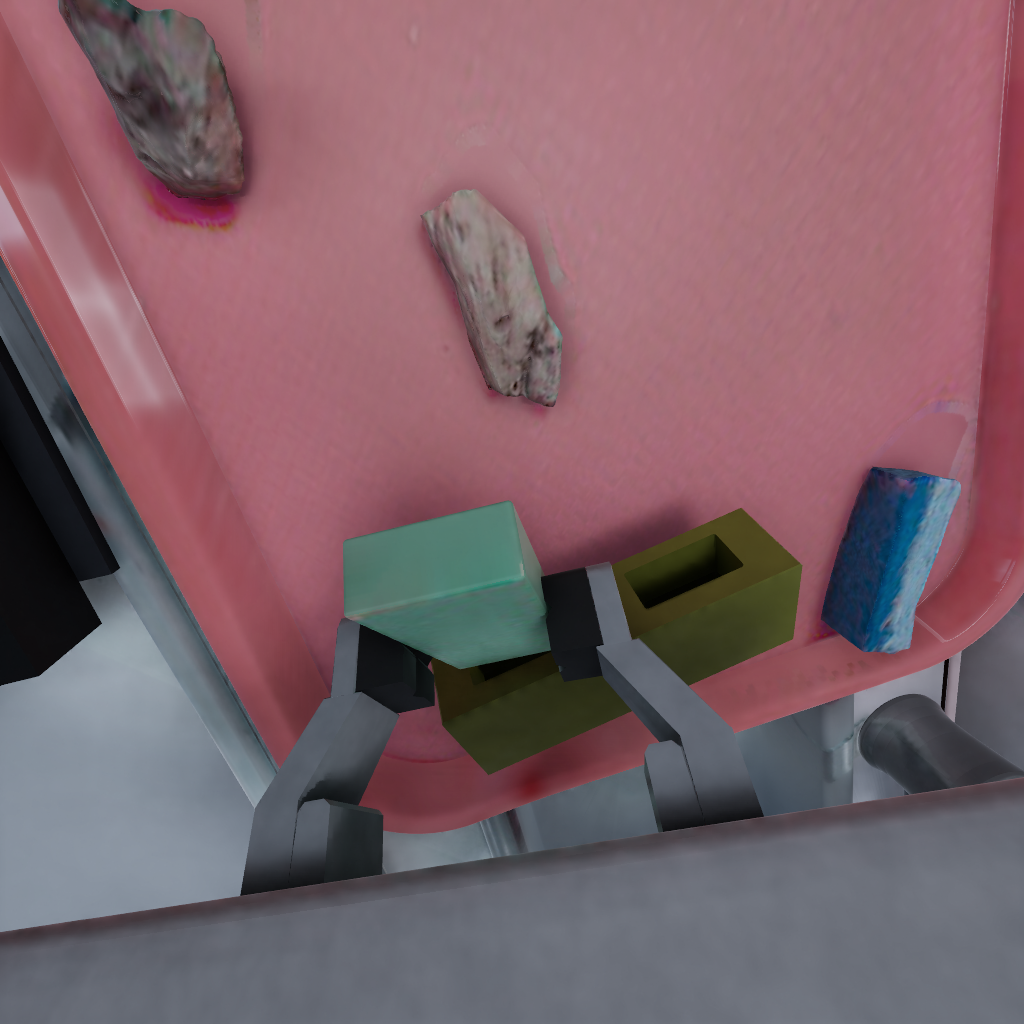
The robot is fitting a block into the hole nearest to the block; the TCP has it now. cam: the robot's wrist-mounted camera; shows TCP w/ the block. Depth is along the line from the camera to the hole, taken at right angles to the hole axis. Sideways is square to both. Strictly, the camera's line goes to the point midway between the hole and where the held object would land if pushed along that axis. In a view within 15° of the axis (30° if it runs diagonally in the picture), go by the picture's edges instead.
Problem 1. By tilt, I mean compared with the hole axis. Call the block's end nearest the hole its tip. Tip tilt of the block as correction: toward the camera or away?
As correction, the tip should be tilted 22° toward the camera.
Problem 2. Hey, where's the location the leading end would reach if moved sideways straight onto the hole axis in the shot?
(505, 623)
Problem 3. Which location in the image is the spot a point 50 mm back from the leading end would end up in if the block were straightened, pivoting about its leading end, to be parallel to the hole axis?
(431, 499)
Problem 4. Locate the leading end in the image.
(507, 633)
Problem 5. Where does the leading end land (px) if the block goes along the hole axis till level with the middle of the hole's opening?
(518, 653)
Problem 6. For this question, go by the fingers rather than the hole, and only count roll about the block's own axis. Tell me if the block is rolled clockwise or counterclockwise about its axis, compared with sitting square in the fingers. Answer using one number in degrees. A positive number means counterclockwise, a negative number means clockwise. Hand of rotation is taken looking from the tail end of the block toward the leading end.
1
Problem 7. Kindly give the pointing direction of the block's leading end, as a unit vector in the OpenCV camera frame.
[0.19, 0.41, 0.89]
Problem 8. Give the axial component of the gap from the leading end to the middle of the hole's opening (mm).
10 mm
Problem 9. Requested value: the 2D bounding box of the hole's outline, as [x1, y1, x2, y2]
[463, 603, 573, 686]
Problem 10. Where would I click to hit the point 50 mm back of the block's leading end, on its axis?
(451, 579)
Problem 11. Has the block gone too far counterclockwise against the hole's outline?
No
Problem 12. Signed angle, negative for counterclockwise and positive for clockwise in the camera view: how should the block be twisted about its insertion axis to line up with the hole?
-12°
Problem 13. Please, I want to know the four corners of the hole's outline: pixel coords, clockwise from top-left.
(463, 644), (555, 603), (573, 642), (473, 686)
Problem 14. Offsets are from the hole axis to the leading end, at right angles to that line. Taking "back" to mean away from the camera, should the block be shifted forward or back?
back
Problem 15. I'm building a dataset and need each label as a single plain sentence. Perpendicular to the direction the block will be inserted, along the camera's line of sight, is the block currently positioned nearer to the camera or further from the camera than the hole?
It is positioned nearer to the camera.
